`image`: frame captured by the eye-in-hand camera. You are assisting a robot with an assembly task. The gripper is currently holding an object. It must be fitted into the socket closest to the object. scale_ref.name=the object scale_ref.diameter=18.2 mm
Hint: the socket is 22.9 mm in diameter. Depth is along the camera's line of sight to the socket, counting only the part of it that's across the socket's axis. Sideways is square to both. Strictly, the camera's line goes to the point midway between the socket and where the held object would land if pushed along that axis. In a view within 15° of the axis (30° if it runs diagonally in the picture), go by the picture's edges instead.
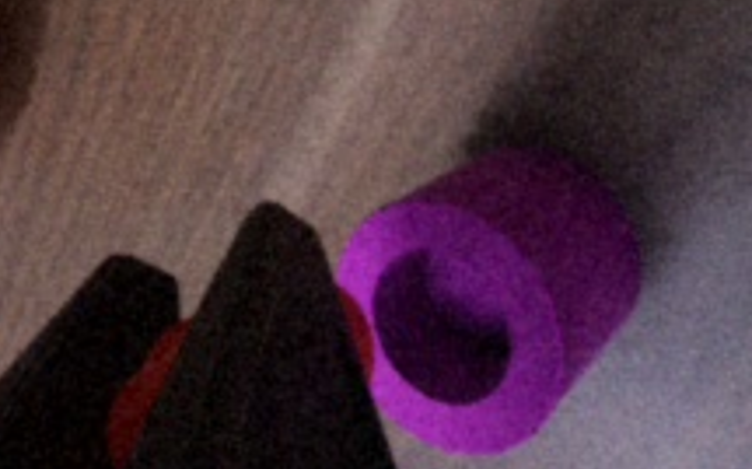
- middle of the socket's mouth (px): x=437, y=326
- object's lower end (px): x=309, y=345

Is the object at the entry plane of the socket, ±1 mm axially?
no
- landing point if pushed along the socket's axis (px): x=404, y=280

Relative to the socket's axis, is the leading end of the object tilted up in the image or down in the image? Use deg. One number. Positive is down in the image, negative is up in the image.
0

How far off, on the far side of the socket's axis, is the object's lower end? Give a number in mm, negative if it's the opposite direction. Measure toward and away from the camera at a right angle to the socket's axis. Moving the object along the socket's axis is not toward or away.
0

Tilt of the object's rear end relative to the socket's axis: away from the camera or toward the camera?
toward

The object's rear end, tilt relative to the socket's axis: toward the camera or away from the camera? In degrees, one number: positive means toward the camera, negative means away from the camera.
18
